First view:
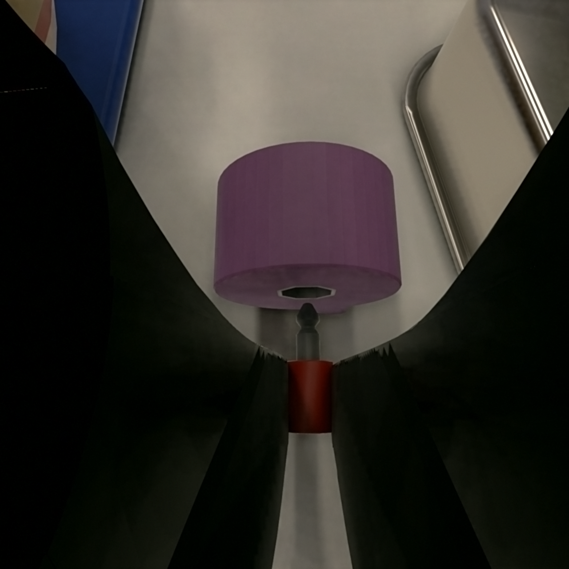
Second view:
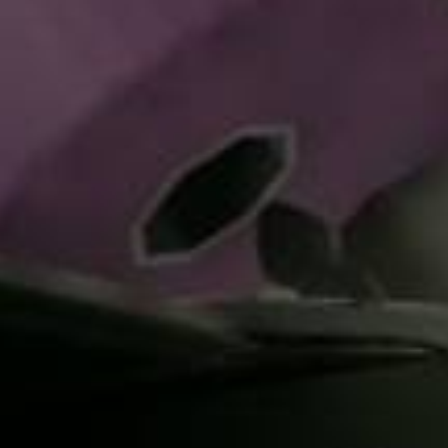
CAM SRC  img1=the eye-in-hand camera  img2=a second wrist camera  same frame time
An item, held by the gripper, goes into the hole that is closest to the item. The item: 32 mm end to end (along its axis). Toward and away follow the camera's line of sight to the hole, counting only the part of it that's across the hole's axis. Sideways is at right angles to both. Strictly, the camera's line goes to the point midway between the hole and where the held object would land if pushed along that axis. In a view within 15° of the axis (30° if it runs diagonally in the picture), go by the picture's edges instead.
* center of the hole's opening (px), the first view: x=306, y=293
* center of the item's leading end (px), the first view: x=307, y=303
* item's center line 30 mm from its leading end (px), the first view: x=309, y=424
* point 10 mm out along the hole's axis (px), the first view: x=307, y=332
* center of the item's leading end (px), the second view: x=266, y=208
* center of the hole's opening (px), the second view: x=215, y=195
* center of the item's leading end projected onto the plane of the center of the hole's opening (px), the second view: x=252, y=190
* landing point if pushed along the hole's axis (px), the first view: x=307, y=296

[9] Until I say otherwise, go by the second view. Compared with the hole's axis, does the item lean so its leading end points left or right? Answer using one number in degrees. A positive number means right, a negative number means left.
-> 1

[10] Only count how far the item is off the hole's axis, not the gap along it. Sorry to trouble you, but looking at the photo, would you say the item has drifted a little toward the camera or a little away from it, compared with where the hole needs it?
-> away

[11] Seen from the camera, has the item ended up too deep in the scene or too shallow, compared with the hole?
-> Too deep

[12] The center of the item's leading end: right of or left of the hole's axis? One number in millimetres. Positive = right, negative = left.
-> 2

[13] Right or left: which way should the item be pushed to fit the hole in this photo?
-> It should be pushed to the left.
